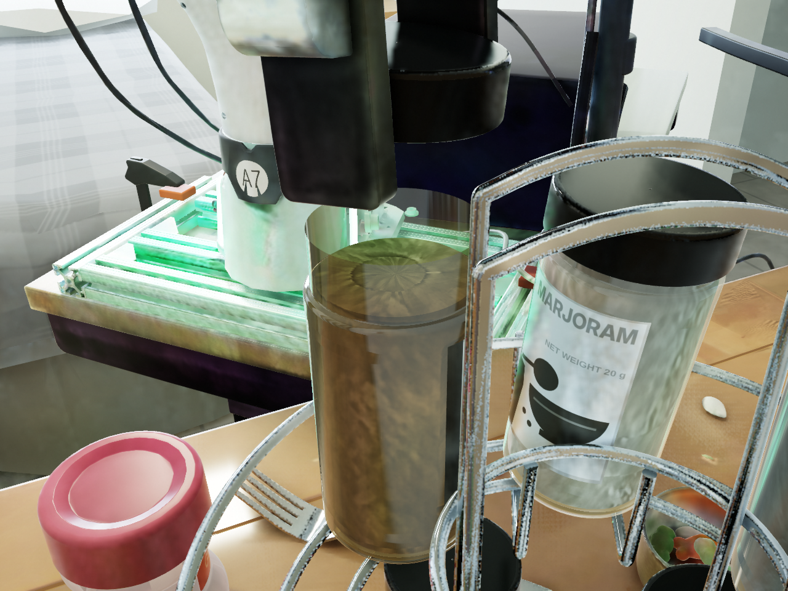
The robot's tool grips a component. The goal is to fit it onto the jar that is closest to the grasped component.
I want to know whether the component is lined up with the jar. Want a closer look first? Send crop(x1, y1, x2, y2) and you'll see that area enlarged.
crop(130, 0, 570, 440)
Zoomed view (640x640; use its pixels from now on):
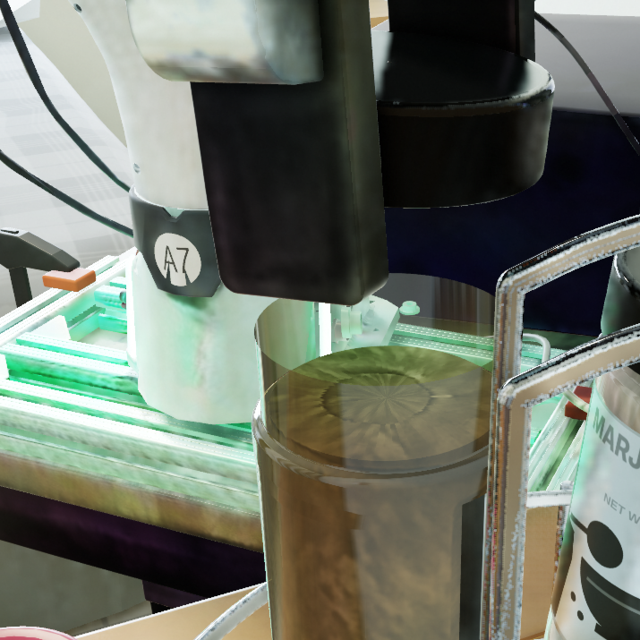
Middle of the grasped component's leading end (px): (383, 153)
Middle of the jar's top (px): (386, 397)
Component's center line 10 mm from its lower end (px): (388, 81)
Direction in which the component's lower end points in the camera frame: [-0.07, 0.85, 0.51]
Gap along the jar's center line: 39.1 mm
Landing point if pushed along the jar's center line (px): (388, 397)
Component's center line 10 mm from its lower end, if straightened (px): (382, 81)
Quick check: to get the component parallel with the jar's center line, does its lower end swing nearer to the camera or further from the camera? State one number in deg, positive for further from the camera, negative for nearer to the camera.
-1
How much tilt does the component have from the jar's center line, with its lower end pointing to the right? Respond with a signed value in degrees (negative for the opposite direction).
-5
